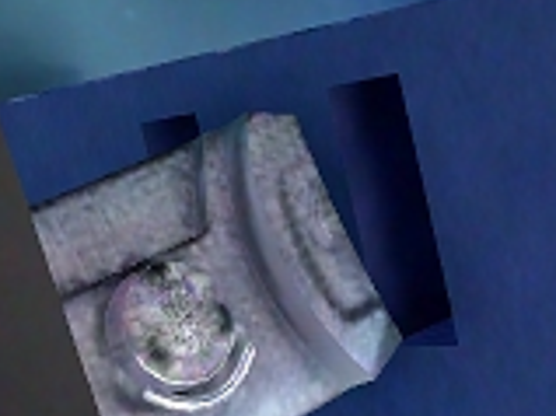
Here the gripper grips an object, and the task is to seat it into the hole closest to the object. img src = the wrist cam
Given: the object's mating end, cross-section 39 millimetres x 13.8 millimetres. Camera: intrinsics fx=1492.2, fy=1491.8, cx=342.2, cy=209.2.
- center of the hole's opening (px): [391, 214]
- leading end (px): [320, 239]
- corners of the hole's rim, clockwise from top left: [325, 87], [398, 73], [459, 345], [385, 347]
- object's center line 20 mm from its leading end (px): [211, 294]
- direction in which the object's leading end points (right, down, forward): [0.70, -0.34, 0.63]
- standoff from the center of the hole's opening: 14.7 mm
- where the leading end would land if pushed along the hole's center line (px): [390, 214]

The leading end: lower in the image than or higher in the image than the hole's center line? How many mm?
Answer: higher, 0.1 mm

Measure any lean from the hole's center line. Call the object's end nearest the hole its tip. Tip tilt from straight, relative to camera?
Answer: 5° toward the camera.

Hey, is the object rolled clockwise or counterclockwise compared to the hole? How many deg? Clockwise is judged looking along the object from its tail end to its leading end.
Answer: counterclockwise, 13°

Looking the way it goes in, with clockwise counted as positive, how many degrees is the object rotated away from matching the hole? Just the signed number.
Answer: -13

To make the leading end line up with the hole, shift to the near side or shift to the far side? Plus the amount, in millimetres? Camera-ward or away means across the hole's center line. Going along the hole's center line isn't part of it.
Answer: near side, 0.3 mm

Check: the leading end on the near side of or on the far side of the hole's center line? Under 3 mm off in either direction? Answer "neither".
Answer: neither

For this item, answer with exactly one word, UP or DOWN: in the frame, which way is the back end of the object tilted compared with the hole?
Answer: DOWN

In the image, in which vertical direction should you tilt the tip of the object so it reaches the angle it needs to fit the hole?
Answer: Down
